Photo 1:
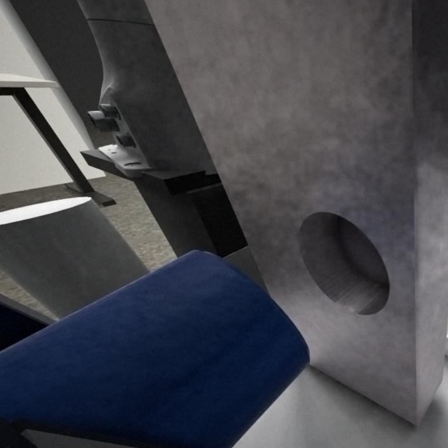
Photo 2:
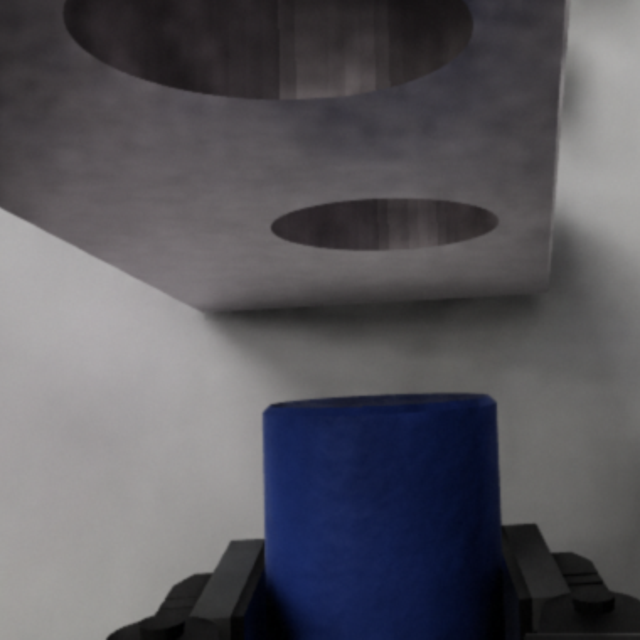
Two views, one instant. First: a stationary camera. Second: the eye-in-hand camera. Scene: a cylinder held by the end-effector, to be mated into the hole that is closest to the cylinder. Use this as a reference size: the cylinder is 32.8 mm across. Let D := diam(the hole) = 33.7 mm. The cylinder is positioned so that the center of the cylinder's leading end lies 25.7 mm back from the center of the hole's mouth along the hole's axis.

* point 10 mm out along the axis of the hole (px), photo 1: (315, 286)
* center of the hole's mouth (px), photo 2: (386, 226)
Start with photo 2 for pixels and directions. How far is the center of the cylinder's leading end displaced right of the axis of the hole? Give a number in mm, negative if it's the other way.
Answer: -1.5
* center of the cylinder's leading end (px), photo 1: (255, 311)
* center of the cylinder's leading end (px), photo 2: (380, 399)
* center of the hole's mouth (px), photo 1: (341, 268)
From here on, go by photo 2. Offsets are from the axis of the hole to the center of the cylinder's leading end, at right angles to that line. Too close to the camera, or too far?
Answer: Too close.
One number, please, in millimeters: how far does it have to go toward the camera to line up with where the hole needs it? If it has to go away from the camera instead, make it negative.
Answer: -2.7 mm
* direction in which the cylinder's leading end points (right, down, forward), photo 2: [-0.04, -1.00, 0.09]
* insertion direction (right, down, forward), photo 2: [-0.05, -0.98, 0.22]
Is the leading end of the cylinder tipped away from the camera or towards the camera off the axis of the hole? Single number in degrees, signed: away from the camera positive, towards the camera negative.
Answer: -7
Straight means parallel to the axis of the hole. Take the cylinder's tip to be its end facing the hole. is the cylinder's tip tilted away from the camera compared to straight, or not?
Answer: no
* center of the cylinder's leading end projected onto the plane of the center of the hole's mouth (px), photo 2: (375, 222)
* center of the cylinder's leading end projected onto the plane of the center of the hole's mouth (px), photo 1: (336, 258)
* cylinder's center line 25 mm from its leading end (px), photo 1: (120, 417)
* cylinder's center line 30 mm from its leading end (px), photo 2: (386, 617)
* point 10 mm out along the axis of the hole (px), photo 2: (388, 293)
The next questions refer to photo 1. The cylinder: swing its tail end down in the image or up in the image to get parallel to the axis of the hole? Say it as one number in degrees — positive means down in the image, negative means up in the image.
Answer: -5
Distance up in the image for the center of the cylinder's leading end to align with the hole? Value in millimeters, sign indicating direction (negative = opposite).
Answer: -3.0
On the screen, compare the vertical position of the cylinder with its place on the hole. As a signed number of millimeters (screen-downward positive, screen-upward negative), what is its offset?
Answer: -3.0 mm
